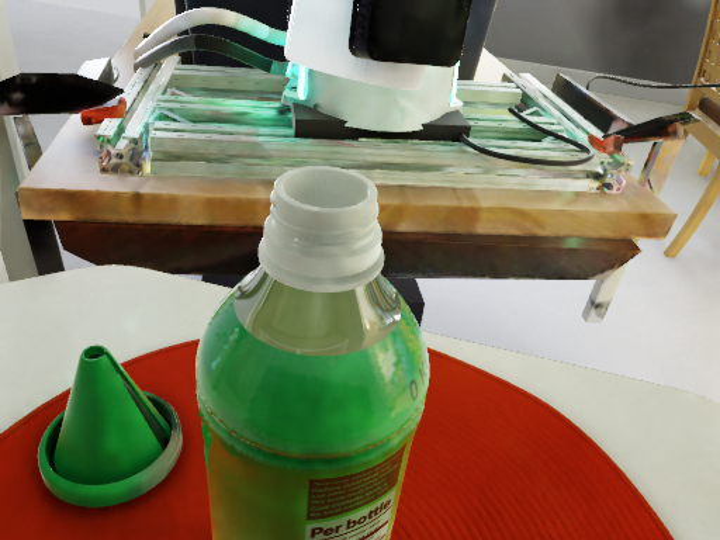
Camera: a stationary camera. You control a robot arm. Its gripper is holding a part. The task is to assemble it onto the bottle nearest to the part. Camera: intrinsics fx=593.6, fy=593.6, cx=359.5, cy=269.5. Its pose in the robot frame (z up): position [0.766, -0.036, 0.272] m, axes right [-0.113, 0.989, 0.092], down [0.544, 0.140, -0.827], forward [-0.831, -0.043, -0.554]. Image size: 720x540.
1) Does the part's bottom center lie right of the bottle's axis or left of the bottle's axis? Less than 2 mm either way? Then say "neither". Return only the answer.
right
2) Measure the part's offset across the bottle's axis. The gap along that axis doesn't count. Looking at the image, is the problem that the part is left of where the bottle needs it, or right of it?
It's right of it.
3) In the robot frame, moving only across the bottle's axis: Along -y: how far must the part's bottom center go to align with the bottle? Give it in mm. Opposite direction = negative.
4.2
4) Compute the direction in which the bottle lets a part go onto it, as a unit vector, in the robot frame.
[0.00, 0.00, -1.00]
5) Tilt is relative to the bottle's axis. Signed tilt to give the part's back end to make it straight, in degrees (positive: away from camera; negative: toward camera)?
-11°
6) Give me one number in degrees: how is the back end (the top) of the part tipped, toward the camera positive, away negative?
-11°
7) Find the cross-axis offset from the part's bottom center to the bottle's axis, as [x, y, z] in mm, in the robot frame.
[0.0, -4.2, 0.0]
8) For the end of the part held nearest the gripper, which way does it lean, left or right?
right
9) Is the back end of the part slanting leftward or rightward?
It slants rightward.
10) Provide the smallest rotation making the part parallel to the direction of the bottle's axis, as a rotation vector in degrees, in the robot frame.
[6, 12, 0]
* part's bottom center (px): (352, 74)
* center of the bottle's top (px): (326, 187)
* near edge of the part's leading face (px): (355, 81)
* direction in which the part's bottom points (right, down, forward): [-0.22, 0.90, 0.37]
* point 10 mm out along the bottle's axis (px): (328, 148)
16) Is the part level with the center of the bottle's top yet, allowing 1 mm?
no
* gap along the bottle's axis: 27.8 mm
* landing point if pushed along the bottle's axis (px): (343, 189)
